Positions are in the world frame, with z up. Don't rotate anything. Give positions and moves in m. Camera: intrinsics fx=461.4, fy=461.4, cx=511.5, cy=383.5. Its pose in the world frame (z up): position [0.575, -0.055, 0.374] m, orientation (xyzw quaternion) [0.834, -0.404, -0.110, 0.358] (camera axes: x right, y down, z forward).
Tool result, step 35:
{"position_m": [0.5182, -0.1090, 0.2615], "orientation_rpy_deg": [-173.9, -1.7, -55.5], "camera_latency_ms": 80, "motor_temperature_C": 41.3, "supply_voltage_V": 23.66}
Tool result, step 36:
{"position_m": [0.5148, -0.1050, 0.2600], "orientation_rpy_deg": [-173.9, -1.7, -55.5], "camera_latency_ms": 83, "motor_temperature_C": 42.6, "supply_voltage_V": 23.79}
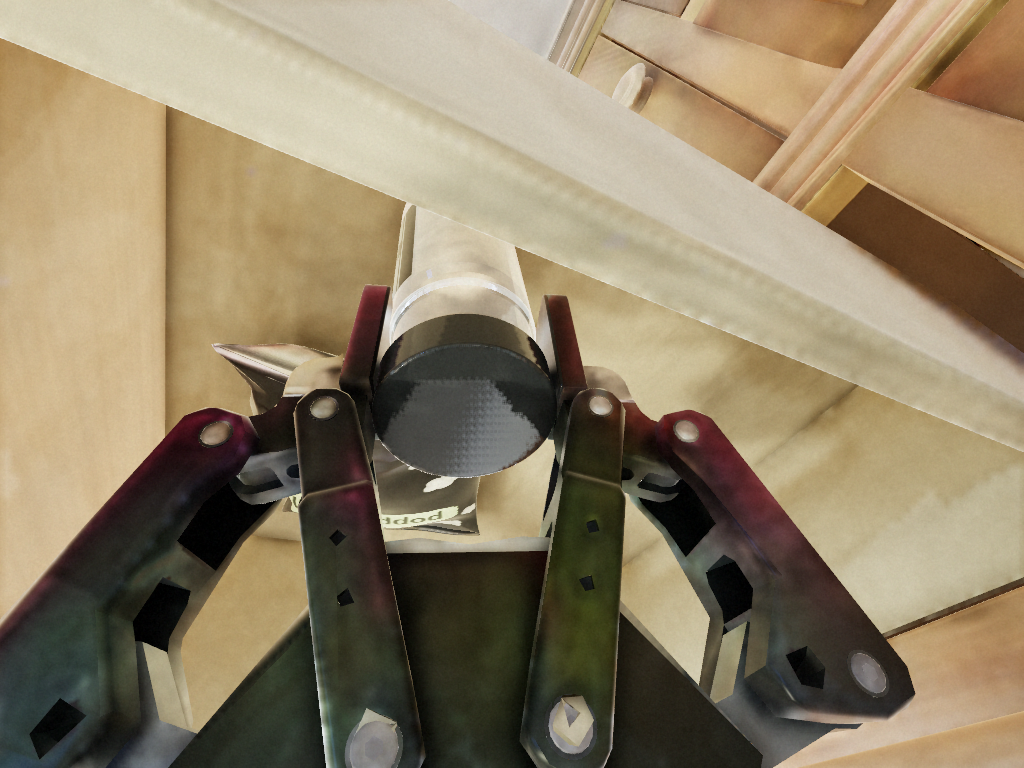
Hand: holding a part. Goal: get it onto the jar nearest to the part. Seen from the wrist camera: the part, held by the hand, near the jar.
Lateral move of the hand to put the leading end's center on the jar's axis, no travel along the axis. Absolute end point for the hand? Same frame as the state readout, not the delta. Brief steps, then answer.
Now at [0.5148, -0.1050, 0.2600]
Move by [0.0003, -0.0002, 0.0000]
x: 0.5148 + 0.0003 = 0.5151
y: -0.1050 - 0.0002 = -0.1052
z: 0.2600 + 0.0000 = 0.2600
Answer: [0.5151, -0.1052, 0.2600]

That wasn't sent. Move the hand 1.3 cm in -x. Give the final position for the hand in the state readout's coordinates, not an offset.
[0.5018, -0.1050, 0.2600]
